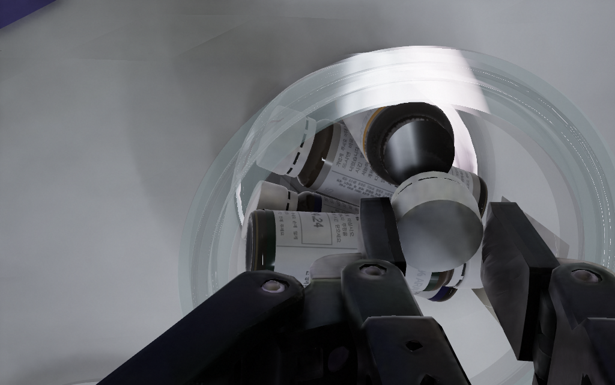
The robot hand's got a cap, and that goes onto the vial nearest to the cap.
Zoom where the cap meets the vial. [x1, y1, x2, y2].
[300, 120, 530, 350]
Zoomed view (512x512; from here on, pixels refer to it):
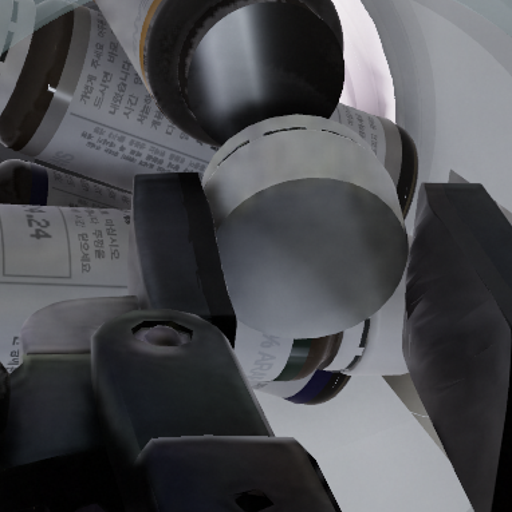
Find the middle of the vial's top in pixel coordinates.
(266, 79)
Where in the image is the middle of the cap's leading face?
(291, 192)
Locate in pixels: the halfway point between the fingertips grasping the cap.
(290, 256)
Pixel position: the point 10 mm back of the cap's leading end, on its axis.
(303, 243)
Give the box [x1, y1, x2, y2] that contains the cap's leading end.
[199, 114, 383, 266]
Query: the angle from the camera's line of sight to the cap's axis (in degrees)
34
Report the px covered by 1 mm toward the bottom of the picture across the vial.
8.4
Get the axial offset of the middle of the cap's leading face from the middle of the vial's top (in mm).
5.1
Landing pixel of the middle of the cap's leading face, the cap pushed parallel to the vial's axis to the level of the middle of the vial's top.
(279, 176)
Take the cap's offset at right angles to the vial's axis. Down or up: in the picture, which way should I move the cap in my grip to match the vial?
up
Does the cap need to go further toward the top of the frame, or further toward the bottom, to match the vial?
Further toward the top
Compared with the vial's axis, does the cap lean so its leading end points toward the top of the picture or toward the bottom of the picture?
Up
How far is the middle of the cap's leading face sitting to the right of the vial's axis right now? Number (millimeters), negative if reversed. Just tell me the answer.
2.2
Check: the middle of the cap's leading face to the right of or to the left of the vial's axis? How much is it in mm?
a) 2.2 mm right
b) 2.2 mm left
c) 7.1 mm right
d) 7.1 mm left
a
